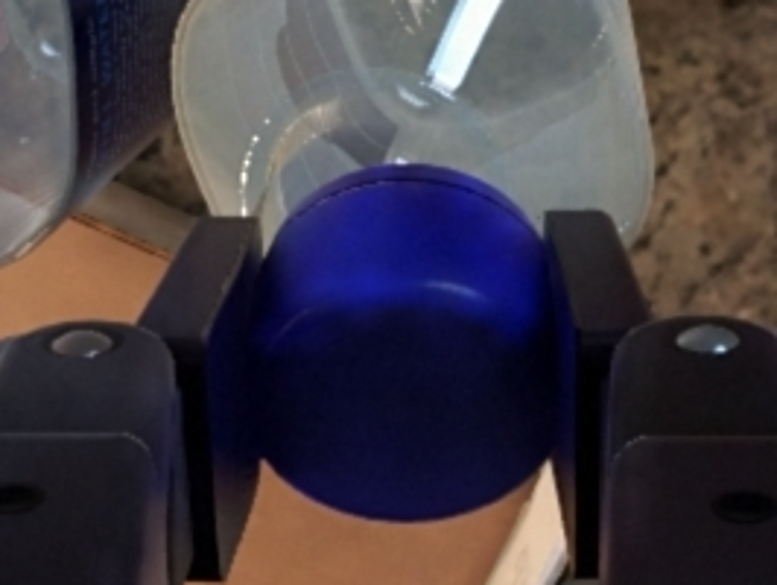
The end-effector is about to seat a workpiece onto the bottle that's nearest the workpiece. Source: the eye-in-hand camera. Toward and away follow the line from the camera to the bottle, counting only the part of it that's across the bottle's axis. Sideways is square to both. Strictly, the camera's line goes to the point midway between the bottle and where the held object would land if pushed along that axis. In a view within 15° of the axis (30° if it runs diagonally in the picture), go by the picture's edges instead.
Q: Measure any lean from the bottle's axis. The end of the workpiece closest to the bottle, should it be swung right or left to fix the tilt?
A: It should be swung right.

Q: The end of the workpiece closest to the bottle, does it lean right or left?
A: It leans left.

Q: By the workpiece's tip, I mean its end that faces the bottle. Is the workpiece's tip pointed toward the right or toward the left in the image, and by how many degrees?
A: Toward the left, 10°

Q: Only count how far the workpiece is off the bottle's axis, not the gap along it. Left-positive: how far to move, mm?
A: 6 mm

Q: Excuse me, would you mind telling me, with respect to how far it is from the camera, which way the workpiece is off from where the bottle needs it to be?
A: Too near the camera

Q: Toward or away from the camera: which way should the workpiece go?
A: Away from the camera

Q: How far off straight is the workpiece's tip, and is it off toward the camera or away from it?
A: 9°, toward the camera

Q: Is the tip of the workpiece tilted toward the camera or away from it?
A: toward
